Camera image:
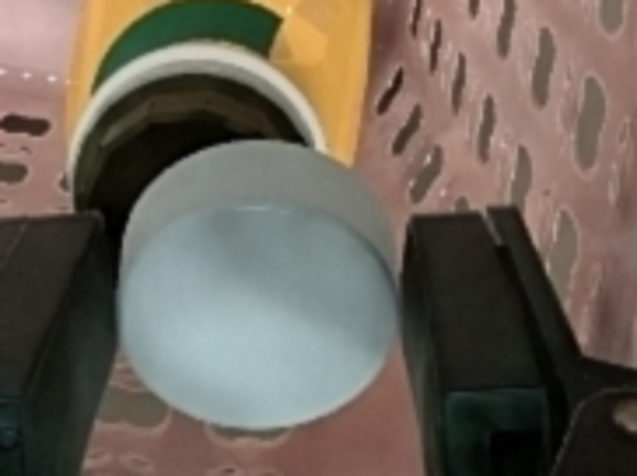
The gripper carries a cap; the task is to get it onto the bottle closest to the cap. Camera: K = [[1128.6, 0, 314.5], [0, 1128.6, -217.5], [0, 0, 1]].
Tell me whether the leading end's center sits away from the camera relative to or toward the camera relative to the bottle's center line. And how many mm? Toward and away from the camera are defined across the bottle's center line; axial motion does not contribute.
1.1 mm away
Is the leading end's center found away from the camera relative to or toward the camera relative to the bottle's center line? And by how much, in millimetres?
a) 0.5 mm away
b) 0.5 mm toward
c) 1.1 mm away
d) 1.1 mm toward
c
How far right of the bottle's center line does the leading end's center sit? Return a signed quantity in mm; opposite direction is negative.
10.9
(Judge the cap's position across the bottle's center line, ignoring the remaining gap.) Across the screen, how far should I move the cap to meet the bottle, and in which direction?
10.9 mm to the left
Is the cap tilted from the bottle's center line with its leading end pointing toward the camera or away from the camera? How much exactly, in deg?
13 degrees toward
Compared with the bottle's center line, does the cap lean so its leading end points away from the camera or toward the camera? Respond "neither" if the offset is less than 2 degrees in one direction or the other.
Toward
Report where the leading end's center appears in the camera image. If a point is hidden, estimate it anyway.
(260, 254)
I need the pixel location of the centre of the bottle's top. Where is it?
(189, 217)
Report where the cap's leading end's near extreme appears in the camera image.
(279, 139)
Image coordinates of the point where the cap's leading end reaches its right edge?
(394, 268)
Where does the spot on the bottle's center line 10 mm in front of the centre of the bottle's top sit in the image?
(182, 251)
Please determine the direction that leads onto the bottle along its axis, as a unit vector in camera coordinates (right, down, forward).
[-0.01, -0.09, 1.00]
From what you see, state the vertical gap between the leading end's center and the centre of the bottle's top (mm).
5.8
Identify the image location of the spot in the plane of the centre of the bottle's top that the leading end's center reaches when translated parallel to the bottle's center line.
(261, 234)
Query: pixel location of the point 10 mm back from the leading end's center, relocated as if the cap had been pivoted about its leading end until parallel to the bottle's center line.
(257, 292)
